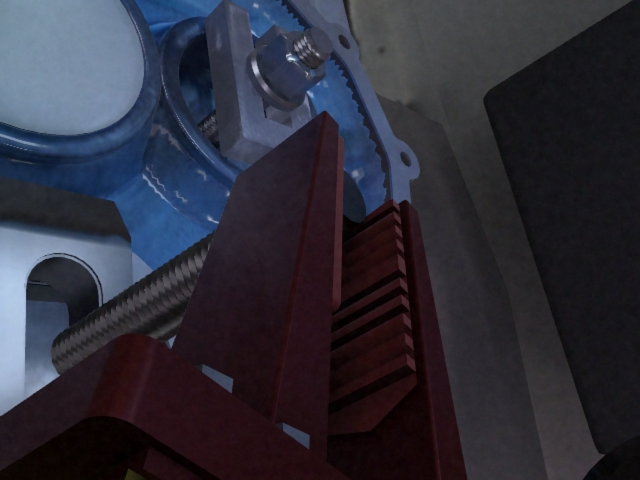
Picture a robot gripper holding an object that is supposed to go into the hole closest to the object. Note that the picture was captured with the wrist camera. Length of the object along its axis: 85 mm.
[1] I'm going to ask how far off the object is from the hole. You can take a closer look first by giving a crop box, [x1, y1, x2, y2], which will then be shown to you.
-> [0, 140, 340, 480]
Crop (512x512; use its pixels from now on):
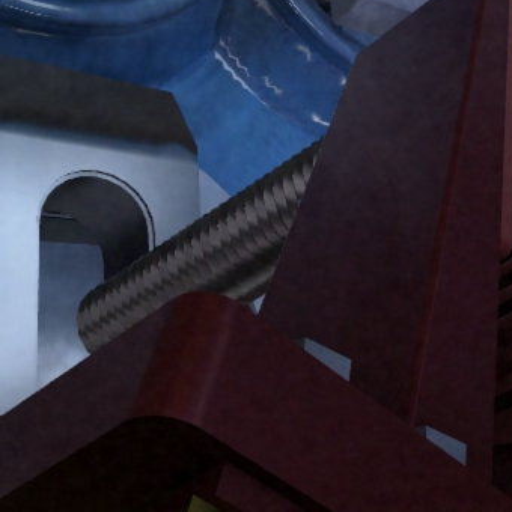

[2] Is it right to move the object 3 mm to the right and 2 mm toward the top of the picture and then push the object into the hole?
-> No. That move goes the wrong way. Tilt the object's back end 6.1° to the left and 6.7° toward the bottom of the picture, pivoting on its leading end. Shift the object 3 mm to the left and 2 mm toward the top of the picture. Then push it straight in.

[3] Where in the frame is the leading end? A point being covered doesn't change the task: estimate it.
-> (118,326)

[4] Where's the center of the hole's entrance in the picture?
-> (98,314)

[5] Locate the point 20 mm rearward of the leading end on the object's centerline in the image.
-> (193,280)

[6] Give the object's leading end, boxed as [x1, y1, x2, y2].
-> [76, 284, 158, 370]

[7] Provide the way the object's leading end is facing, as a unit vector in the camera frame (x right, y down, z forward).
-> [-0.76, 0.44, 0.48]

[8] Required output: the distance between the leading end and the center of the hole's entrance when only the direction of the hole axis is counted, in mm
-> 2

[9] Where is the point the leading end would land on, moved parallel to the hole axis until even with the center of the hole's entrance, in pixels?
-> (113,329)

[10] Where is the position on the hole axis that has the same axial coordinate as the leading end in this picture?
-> (104,310)

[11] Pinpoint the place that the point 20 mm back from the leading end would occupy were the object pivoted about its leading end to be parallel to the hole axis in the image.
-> (178,290)
